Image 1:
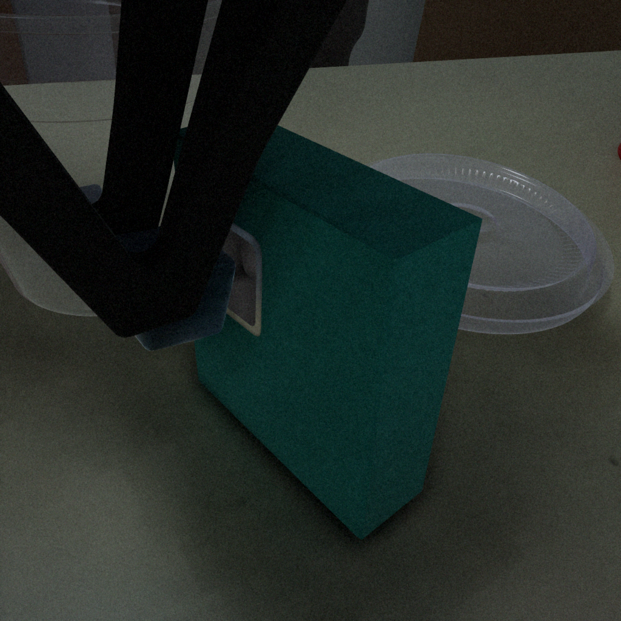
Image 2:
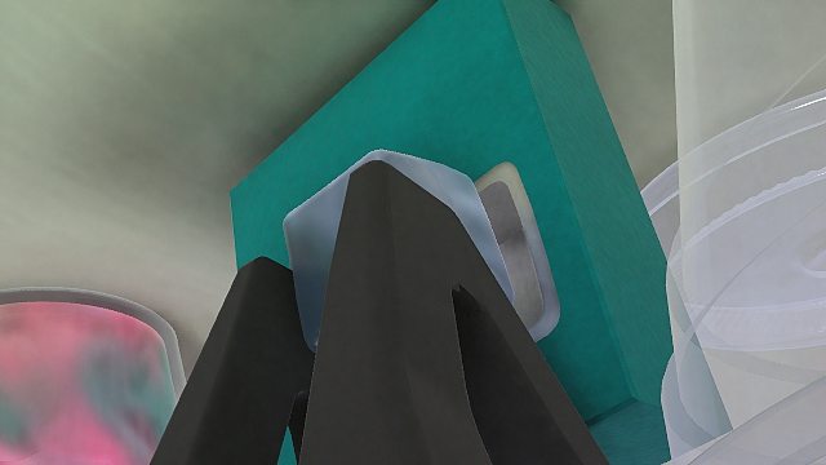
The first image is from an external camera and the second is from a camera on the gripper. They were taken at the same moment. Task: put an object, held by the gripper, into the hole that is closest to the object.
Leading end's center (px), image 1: (210, 276)
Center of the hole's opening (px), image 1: (225, 268)
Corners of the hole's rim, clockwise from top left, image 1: (193, 204), (255, 246), (258, 333), (201, 287)
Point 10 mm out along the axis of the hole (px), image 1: (183, 286)
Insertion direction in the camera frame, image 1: [0.76, -0.37, 0.54]
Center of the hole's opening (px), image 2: (463, 284)
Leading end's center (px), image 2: (444, 272)
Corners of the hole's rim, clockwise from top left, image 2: (391, 258), (506, 172), (549, 316), (419, 397)
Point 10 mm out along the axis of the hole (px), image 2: (404, 263)
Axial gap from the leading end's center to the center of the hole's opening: 3.5 mm
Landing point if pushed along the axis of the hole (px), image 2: (464, 279)
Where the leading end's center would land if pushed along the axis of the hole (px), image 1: (225, 270)
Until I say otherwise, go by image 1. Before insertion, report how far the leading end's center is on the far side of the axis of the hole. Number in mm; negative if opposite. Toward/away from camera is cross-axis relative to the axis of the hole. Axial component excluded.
0.6
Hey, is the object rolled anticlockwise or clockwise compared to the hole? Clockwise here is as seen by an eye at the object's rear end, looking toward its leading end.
Clockwise
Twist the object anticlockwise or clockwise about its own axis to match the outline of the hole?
Anticlockwise
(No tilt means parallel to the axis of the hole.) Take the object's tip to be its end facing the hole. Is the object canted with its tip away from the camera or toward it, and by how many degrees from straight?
Tip away from the camera, 4.2°
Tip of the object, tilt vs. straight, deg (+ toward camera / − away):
-4.2°
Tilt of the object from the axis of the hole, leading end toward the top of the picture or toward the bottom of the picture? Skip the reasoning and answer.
Down
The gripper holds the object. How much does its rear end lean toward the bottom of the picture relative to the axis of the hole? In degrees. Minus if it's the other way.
-8.2
